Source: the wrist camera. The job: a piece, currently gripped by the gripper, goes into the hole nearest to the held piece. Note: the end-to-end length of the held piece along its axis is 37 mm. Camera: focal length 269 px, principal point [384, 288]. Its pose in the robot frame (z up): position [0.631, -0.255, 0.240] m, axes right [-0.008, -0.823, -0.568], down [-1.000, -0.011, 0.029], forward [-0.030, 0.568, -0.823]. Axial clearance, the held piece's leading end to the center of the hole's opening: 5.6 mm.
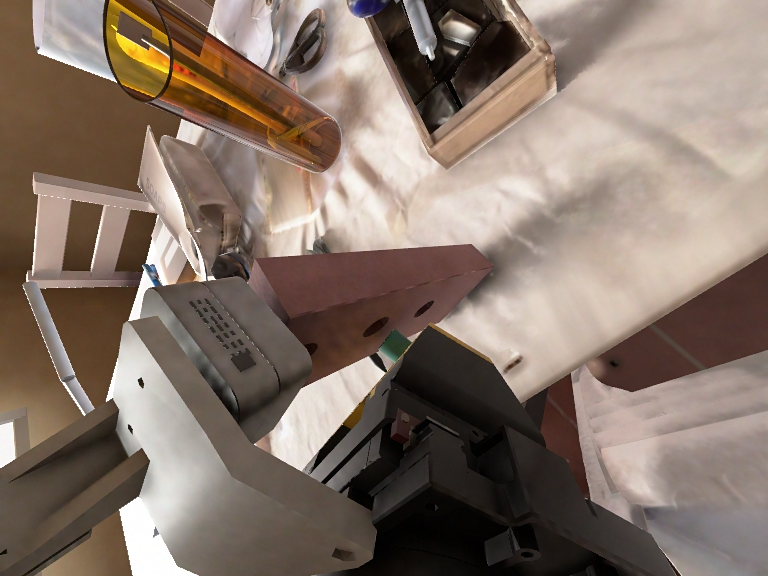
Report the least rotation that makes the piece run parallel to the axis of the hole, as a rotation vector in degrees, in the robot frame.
[-14, 14, -5]
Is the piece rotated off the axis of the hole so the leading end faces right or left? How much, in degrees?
14.6° left
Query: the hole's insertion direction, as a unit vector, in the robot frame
[0.72, 0.70, 0.00]
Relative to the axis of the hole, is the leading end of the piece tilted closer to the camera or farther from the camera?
Closer
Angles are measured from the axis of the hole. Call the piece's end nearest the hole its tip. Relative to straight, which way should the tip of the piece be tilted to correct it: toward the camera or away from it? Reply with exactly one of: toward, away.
away
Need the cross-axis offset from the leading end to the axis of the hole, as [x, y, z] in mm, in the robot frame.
[3.8, -3.9, 9.4]
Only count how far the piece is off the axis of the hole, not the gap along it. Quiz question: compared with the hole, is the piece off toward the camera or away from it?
Away from it
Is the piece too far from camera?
Yes
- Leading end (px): [386, 338]
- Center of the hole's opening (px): [376, 327]
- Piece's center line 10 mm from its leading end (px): [400, 349]
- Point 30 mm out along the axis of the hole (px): [410, 374]
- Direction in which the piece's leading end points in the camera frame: [-0.78, -0.61, 0.11]
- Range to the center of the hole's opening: 14.6 cm
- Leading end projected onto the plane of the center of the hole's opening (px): [380, 330]
